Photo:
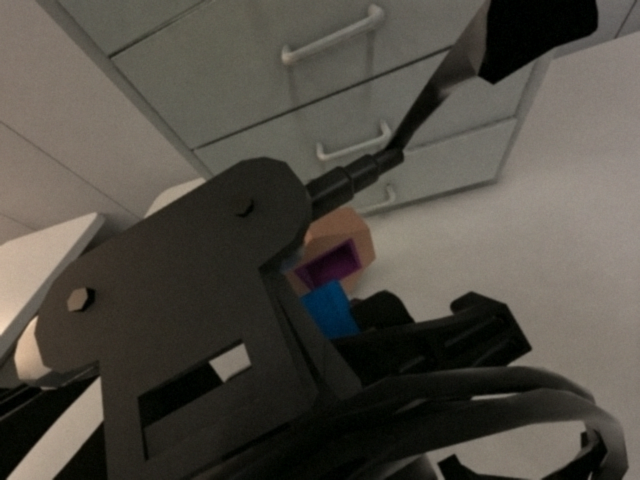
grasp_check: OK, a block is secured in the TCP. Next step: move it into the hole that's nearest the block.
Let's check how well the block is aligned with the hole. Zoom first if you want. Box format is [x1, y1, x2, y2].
[130, 150, 350, 370]
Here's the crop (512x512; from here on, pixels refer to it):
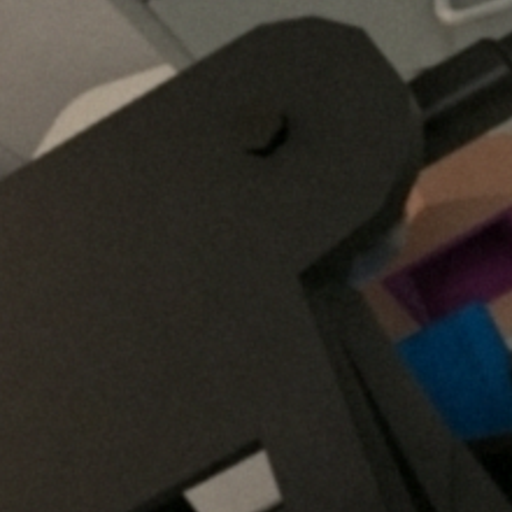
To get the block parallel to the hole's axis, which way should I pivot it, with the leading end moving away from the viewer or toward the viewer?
Away
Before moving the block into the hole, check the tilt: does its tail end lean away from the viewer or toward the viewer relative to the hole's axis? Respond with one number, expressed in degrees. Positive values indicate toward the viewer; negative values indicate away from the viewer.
-5
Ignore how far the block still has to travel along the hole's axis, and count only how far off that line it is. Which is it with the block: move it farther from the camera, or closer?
Move it closer to the camera, 3.5 mm.
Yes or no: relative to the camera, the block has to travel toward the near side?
Yes
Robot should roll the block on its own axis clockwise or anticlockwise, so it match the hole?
anticlockwise
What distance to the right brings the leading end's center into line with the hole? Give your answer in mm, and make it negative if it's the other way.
25.0
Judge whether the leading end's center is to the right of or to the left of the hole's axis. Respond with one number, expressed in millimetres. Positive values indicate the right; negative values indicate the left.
-25.0
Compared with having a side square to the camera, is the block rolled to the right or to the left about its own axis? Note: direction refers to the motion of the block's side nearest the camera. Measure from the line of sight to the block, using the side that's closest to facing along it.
Left
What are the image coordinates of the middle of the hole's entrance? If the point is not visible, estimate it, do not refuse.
[469, 277]
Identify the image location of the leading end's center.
[434, 350]
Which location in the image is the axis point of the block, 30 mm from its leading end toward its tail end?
[467, 427]
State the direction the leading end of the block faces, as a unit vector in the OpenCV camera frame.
[-0.40, -0.72, 0.57]
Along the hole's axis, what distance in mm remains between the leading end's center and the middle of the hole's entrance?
19.3 mm
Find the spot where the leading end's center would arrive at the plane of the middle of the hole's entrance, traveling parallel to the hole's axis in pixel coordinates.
[416, 310]
